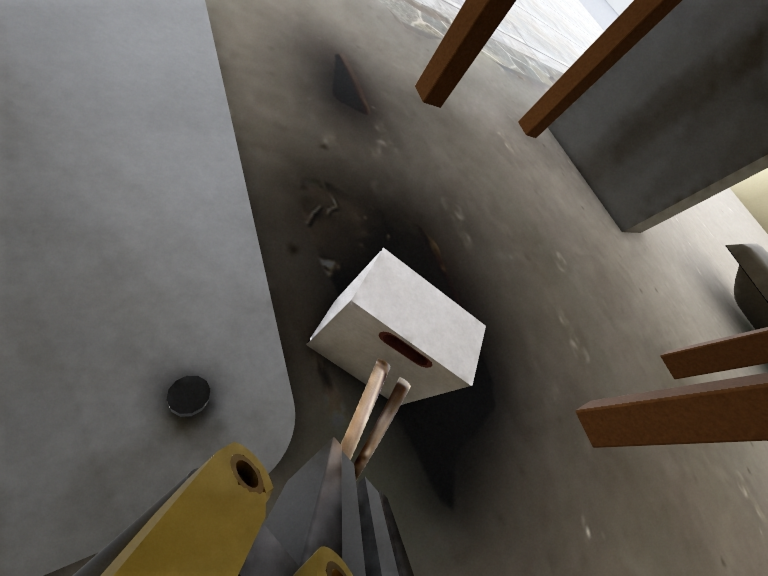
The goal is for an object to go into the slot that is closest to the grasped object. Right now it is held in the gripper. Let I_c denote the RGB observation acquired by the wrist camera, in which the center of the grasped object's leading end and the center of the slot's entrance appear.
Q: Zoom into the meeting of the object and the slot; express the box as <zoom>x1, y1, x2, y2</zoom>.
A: <zoom>290, 290, 520, 520</zoom>
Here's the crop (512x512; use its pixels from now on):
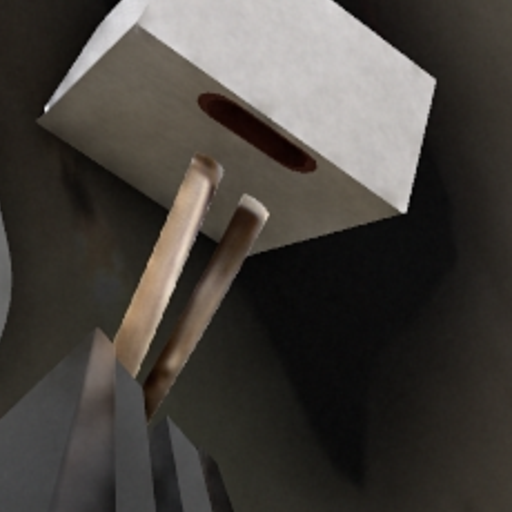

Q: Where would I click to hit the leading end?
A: (233, 181)

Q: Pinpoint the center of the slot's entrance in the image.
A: (257, 134)

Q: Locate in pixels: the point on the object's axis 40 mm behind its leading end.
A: (152, 349)

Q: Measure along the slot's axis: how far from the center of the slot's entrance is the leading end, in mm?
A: 12.3 mm

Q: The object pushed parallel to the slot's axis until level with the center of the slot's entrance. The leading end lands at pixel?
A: (251, 136)

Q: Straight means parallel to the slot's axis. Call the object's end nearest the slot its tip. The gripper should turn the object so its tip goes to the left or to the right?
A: So the tip goes to the left.

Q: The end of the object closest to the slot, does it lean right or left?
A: It leans right.

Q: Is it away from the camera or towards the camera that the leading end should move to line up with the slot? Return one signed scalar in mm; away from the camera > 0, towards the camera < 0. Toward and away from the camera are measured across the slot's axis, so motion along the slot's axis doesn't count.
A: -1.9

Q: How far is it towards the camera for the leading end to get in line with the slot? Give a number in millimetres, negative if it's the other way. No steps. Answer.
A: 1.9

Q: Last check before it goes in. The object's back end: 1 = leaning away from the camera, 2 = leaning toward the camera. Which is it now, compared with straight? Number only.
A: 2

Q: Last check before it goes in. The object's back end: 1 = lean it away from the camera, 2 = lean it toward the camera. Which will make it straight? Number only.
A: 1

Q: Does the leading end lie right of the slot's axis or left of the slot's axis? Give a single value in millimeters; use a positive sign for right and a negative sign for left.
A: -0.9

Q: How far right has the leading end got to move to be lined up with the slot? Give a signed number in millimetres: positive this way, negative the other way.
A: 0.9

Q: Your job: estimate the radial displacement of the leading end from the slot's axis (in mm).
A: 2.1 mm
